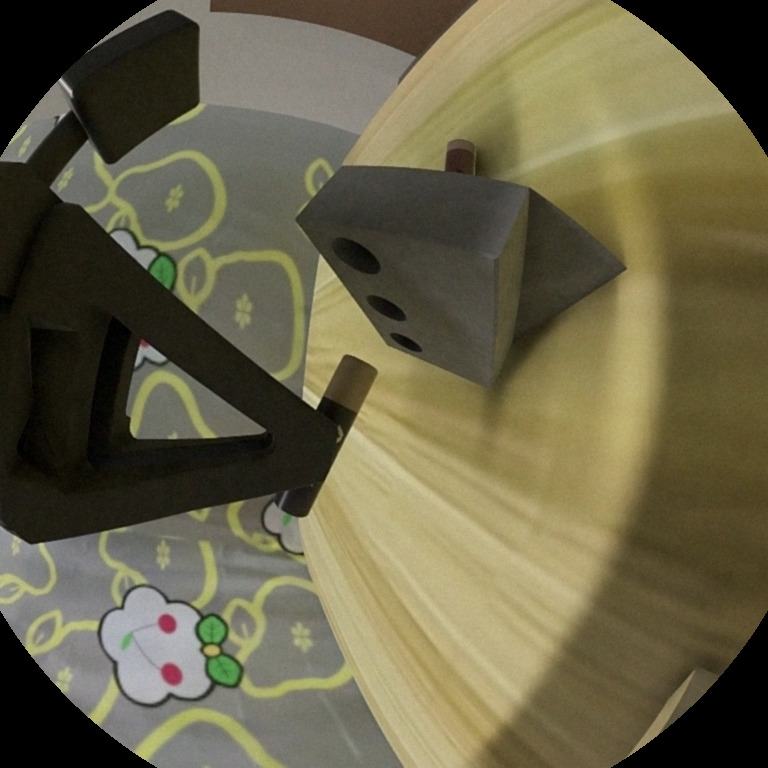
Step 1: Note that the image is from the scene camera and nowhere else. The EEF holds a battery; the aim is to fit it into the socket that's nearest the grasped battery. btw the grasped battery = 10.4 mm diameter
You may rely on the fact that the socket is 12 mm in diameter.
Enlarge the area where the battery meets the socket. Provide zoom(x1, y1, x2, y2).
zoom(290, 240, 480, 430)
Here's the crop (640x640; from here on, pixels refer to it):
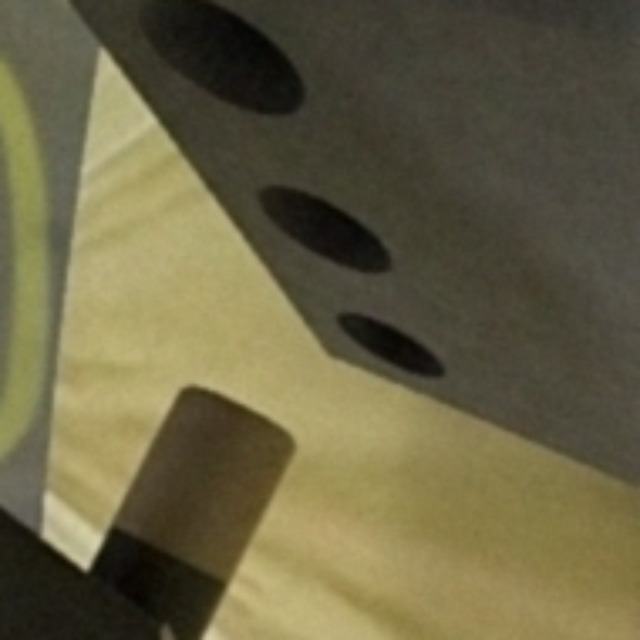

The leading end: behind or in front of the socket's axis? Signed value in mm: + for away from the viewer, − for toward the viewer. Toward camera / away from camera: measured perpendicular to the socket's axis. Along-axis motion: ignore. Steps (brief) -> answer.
Leading end at [241, 413], socket at [324, 231]
Gap along the axis ≈ 15.3 mm
Pushed straight in, it lands at [335, 250]
Its miss has a component of 11.5 px away from the viewer
Scale that way ≈ 4.16 px/mm
Offset = 11.5 / 4.16 = 2.8 mm
=> 2.8

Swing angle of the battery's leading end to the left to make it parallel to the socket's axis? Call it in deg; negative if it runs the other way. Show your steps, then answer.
Leading end at [241, 413]
10 mm back along its center line: [183, 528]
If it were straight, that would be at [178, 526]
The difference has a component of 5.6 px to the right
At about 13.03 px/mm, that's 5.6 / 13.03 = 0.4 mm
Its tail end leans asin(0.4 / 10) = 2° that way, so its leading end points to the left
=> -2

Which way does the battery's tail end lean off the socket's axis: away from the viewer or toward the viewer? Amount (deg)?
0°
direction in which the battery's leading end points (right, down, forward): [0.44, -0.89, 0.12]
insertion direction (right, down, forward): [0.48, -0.87, 0.13]
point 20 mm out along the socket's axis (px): [195, 452]
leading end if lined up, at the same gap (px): [226, 398]
